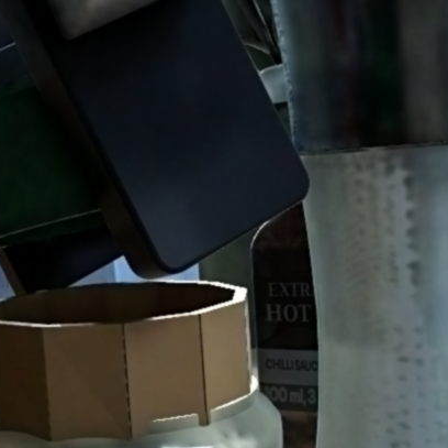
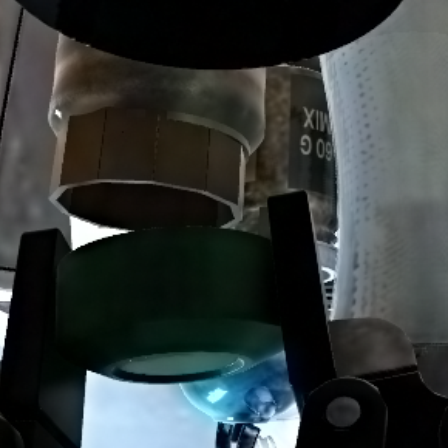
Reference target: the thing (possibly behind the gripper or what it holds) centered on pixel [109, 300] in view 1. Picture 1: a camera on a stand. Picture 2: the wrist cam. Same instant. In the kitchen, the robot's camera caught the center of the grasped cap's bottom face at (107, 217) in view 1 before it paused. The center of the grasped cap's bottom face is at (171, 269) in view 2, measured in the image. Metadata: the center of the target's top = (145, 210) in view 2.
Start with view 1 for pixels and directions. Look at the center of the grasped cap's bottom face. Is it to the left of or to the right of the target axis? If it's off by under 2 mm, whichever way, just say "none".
none

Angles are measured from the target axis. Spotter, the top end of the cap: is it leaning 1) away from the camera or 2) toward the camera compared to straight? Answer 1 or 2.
1

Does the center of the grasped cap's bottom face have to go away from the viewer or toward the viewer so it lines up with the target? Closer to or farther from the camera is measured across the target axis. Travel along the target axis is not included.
Toward

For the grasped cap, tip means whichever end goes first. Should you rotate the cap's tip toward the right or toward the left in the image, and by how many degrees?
Toward the left, 9.1°

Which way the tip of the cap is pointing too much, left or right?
It points too much to the right.
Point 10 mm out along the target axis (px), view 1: (103, 222)
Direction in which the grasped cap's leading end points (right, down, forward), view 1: [0.23, 0.97, -0.02]
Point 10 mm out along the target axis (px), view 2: (140, 263)
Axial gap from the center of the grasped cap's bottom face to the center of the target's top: 10.2 mm
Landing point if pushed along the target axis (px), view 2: (176, 215)
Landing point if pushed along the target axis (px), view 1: (113, 293)

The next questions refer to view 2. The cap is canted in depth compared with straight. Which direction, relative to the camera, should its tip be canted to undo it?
Toward the camera
